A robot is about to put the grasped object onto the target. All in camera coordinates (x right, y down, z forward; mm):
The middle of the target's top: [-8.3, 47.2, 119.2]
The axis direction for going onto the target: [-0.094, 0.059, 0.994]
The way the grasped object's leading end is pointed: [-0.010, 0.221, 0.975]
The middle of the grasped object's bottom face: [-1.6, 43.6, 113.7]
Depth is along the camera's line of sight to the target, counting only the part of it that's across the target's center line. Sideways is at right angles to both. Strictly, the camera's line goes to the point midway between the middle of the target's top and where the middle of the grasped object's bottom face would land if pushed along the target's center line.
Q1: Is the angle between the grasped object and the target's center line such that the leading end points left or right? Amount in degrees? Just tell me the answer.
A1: 3° right

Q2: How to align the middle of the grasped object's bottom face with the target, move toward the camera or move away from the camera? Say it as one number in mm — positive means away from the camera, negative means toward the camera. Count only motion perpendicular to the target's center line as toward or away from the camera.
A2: 2.3

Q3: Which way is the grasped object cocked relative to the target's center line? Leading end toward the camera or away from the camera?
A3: Away

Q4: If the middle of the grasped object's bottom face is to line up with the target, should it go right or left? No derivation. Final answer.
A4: Left
